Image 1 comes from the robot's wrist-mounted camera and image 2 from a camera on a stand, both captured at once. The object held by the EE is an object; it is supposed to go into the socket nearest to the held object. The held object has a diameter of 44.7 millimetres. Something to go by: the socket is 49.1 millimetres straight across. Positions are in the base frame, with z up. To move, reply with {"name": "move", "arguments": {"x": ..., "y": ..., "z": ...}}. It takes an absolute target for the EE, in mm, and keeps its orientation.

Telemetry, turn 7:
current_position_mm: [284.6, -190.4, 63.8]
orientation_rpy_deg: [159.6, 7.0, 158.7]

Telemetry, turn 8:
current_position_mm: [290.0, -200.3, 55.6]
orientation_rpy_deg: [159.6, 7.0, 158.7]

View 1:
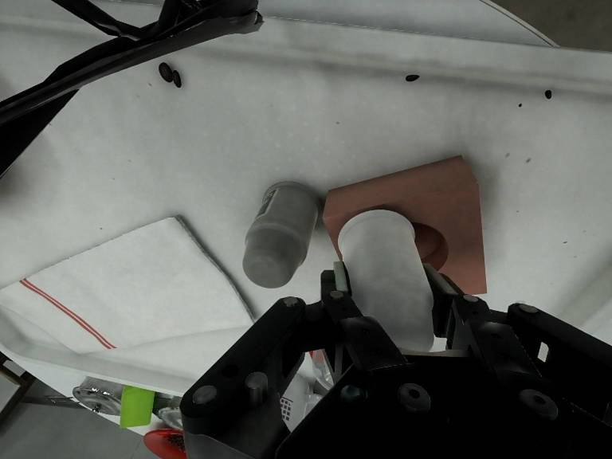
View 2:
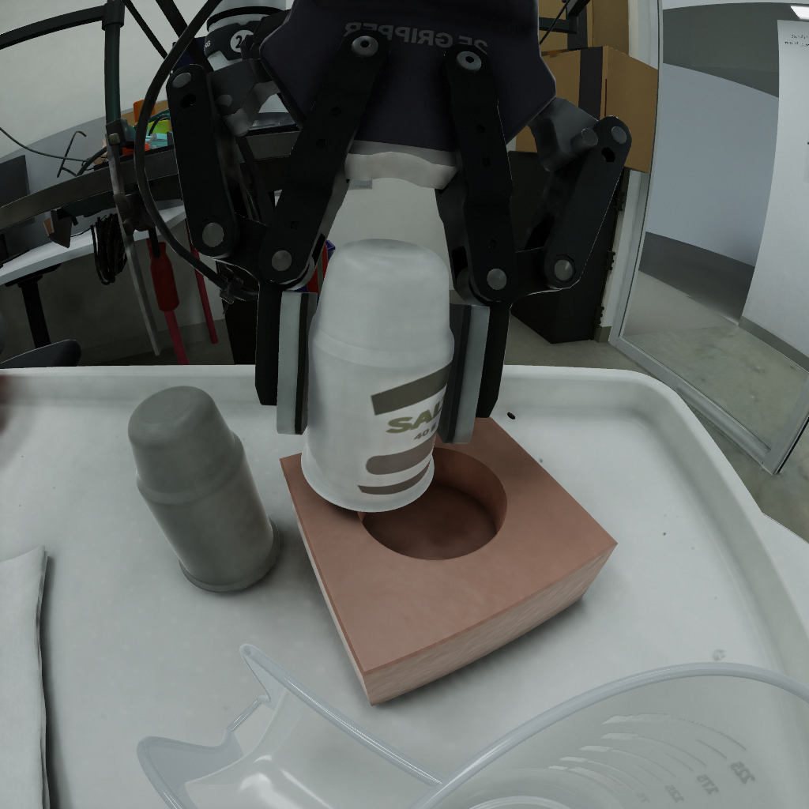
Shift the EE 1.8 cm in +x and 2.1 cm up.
{"name": "move", "arguments": {"x": 308.0, "y": -200.3, "z": 76.6}}

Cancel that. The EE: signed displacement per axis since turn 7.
[5.4, -9.9, -8.2]

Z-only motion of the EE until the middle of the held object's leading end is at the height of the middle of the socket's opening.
{"name": "move", "arguments": {"x": 290.0, "y": -200.3, "z": 51.8}}
